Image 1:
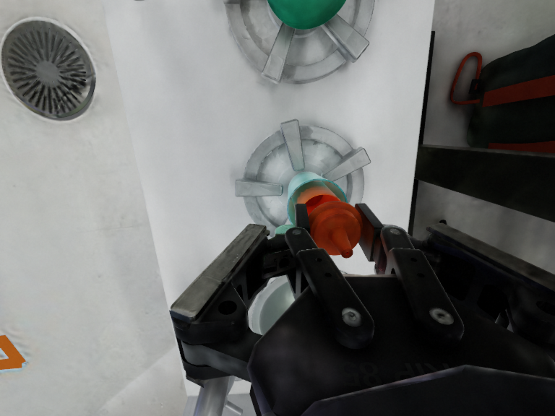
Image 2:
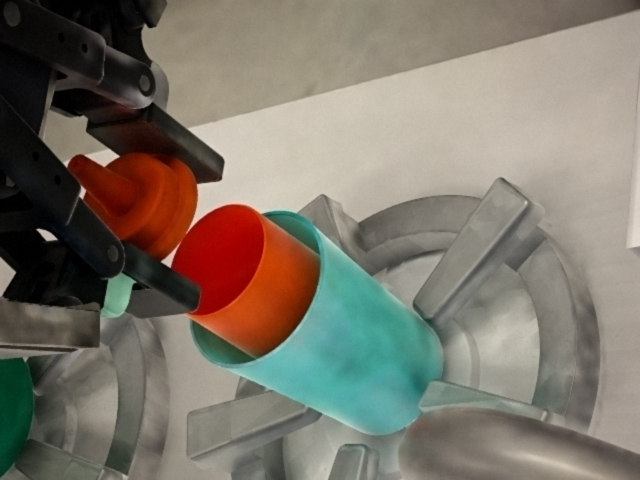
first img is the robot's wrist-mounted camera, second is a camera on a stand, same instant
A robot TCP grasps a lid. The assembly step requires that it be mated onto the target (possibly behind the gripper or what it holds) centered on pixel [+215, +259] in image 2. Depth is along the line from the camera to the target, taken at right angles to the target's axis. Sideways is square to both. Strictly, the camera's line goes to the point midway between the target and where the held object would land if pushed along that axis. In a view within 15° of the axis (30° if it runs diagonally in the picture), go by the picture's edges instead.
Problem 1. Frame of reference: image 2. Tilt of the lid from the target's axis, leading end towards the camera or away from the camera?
away
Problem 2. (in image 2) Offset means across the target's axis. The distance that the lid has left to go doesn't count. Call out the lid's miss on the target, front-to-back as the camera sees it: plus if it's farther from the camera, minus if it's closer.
+3.1 mm
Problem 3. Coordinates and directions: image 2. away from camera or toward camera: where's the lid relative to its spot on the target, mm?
away from camera, 3.1 mm
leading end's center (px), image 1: [332, 227]
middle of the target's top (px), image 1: [322, 217]
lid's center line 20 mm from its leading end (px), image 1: [342, 243]
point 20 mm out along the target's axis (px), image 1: [328, 227]
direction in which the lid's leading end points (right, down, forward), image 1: [-0.04, -0.38, 0.93]
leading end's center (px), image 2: [144, 216]
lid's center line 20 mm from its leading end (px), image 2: [99, 181]
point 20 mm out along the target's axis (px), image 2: [169, 229]
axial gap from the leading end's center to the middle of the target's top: 27.2 mm
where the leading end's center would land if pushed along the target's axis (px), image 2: [208, 256]
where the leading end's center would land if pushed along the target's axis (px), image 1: [324, 213]
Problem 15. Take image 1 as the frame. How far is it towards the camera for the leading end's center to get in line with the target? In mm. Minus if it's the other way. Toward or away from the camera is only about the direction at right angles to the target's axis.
-1.9
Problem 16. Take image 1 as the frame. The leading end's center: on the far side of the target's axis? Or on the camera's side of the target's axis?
camera's side
